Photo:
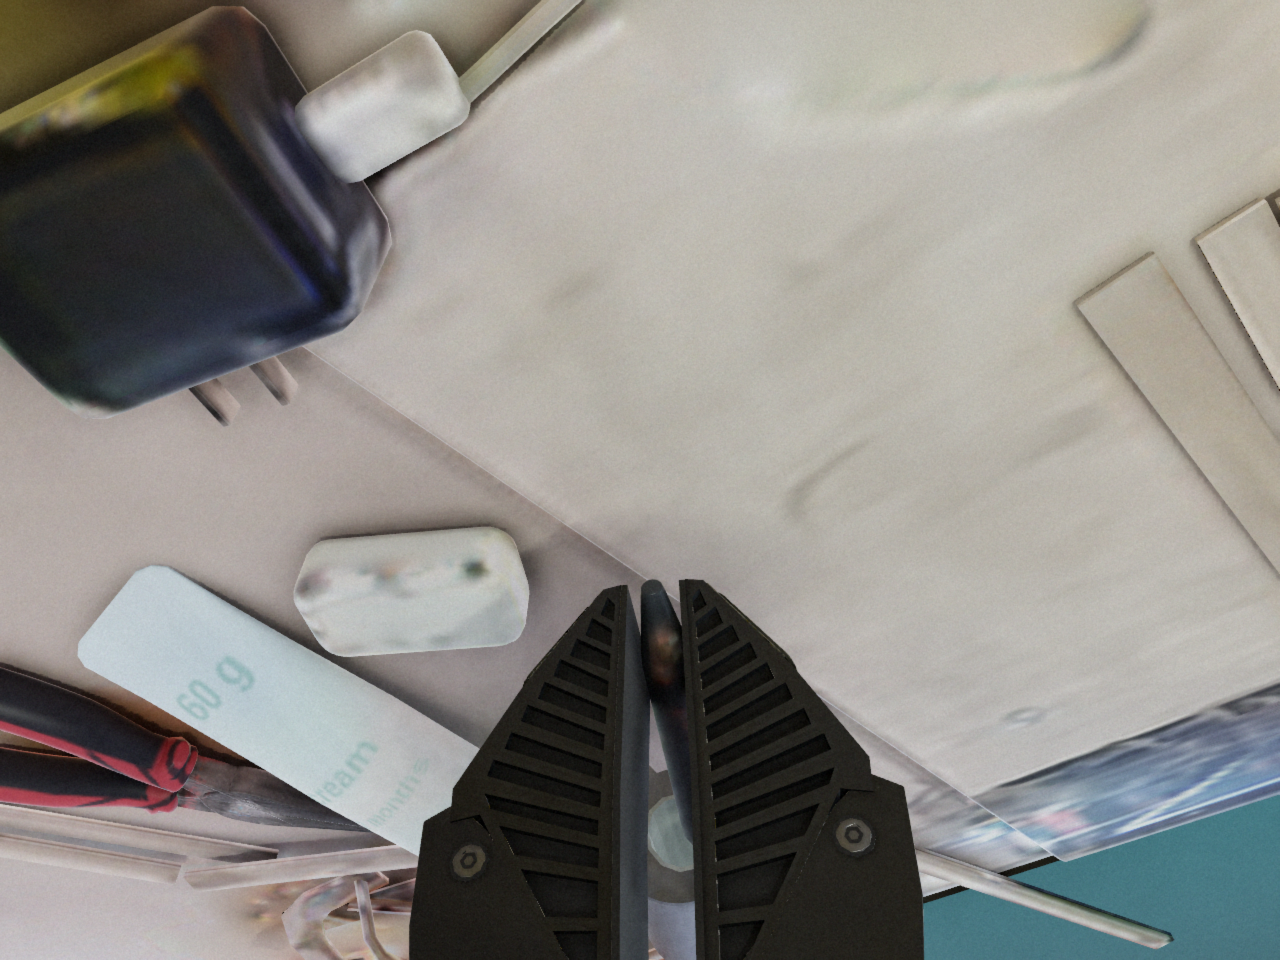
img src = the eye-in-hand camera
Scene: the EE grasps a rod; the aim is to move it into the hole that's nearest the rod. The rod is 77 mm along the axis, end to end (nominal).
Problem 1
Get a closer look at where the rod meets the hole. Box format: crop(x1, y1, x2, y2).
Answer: crop(580, 710, 830, 960)
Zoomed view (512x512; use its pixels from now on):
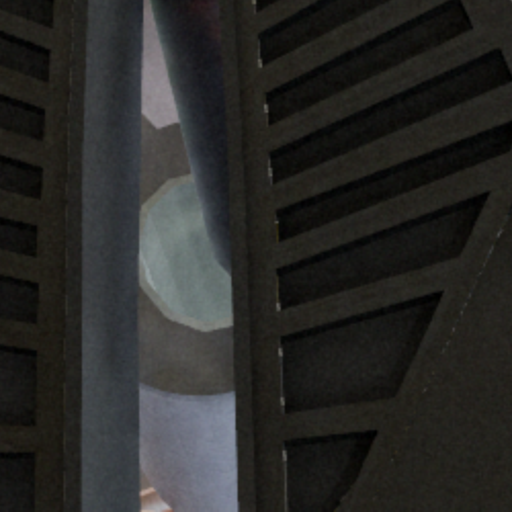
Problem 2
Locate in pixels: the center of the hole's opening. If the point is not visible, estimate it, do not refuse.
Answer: [204, 248]
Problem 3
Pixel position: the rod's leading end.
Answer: [255, 243]
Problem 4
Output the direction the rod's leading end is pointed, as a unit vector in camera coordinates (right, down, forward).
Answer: [0.16, 0.79, 0.60]
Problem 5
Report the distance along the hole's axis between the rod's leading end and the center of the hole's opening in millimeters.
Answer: 2 mm
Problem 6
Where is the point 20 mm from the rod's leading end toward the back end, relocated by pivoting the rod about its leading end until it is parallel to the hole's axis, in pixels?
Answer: [230, 153]
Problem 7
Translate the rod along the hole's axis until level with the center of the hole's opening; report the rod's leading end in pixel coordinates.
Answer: [257, 252]
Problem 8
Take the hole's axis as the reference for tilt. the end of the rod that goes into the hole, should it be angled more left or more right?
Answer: right
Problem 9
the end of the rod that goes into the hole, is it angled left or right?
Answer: left
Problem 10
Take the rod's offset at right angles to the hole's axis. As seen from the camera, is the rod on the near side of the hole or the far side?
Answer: near
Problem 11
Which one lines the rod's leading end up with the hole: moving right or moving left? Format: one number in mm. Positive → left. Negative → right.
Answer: +6
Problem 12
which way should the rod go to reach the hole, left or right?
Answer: left
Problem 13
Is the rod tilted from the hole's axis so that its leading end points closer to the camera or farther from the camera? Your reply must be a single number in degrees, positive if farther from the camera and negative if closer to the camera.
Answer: -5
